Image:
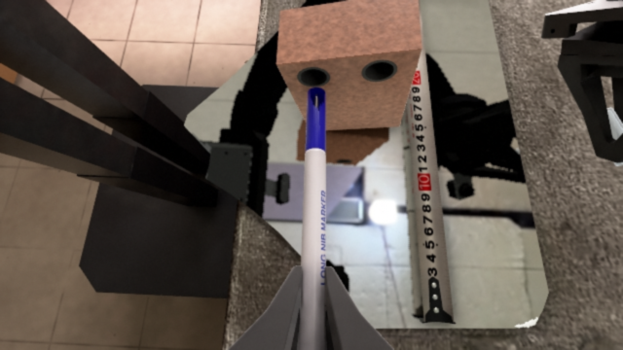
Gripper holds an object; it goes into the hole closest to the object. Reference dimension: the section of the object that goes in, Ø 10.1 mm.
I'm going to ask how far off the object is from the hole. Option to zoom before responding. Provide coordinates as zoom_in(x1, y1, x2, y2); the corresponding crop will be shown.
zoom_in(260, 30, 390, 160)
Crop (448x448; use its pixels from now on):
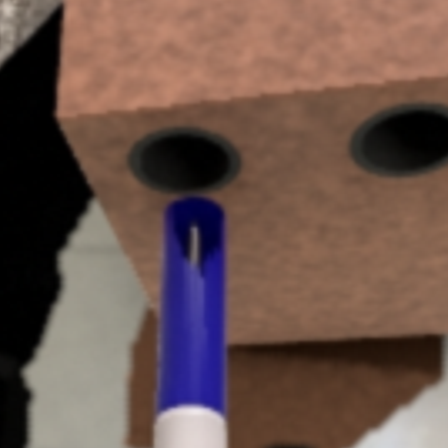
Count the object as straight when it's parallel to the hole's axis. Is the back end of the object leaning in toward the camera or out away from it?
toward
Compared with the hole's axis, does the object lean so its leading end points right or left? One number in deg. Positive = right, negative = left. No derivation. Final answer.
-0.5
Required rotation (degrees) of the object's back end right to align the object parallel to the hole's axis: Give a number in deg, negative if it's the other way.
-0.5
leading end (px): [194, 217]
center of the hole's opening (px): [184, 163]
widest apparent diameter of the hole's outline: 92 px
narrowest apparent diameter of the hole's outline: 56 px
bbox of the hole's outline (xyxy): [138, 134, 230, 190]
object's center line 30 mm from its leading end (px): [191, 374]
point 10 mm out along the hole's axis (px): [182, 216]
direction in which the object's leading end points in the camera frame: [0.02, -0.91, 0.42]
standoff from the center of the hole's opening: 11.3 mm
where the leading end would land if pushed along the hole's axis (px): [196, 156]
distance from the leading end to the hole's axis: 2.9 mm
